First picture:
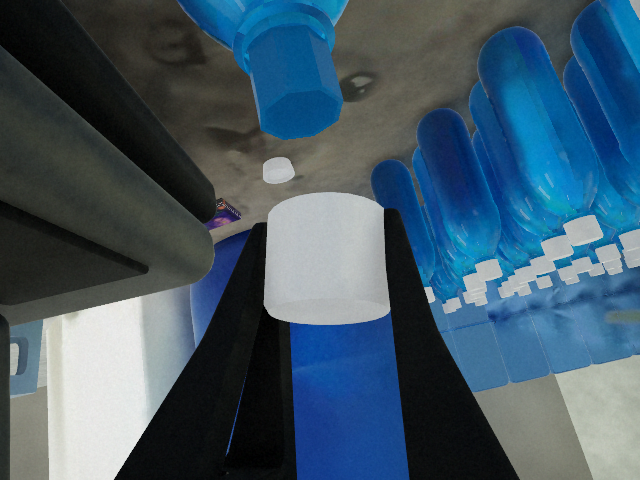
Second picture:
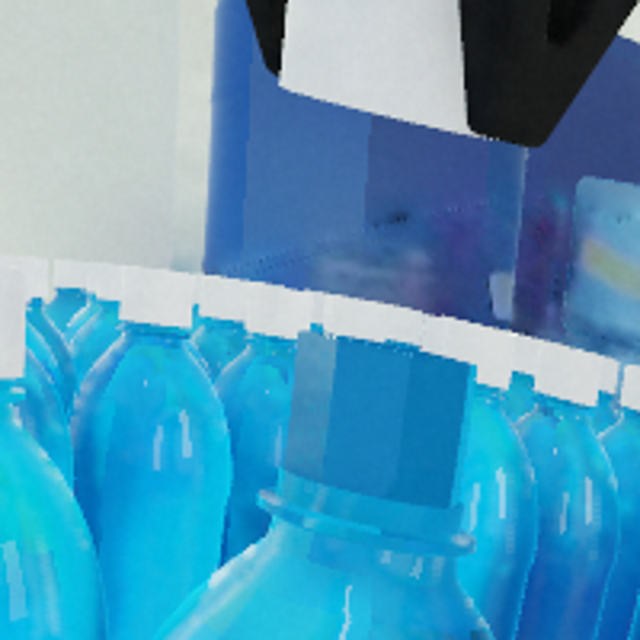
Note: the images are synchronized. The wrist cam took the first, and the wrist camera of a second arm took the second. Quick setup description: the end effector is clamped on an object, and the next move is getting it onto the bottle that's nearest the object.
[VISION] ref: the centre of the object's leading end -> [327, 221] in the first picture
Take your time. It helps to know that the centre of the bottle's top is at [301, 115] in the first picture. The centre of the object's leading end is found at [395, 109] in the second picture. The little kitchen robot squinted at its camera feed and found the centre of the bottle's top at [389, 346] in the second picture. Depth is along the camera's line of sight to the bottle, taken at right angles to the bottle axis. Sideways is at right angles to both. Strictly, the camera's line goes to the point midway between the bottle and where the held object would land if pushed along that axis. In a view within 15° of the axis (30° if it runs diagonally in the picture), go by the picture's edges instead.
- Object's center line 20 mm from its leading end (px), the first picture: [328, 296]
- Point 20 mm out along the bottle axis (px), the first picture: [315, 177]
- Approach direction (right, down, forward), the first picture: [-0.21, -0.93, 0.29]
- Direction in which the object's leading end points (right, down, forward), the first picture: [-0.01, -0.92, 0.38]
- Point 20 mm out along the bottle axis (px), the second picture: [402, 209]
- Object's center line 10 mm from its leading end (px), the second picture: [404, 41]
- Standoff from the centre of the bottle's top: 34 mm
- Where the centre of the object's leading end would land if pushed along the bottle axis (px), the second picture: [376, 344]
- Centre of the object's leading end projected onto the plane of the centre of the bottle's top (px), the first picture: [301, 110]
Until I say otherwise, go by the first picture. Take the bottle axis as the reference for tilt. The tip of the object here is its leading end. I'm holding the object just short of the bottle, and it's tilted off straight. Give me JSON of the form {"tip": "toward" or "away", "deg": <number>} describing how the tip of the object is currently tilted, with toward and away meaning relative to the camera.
{"tip": "away", "deg": 6}
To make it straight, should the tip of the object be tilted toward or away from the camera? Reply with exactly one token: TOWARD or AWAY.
TOWARD
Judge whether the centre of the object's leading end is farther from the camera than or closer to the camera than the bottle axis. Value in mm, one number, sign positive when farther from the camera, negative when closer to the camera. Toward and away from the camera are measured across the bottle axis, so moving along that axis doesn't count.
-2
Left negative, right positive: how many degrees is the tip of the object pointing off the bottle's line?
11°
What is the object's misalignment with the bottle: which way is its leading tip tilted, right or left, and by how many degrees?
Right, 11 degrees
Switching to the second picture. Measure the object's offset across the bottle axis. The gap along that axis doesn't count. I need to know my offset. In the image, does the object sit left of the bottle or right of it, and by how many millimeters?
Left of it, 2 mm
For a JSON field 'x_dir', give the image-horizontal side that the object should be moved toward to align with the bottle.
right
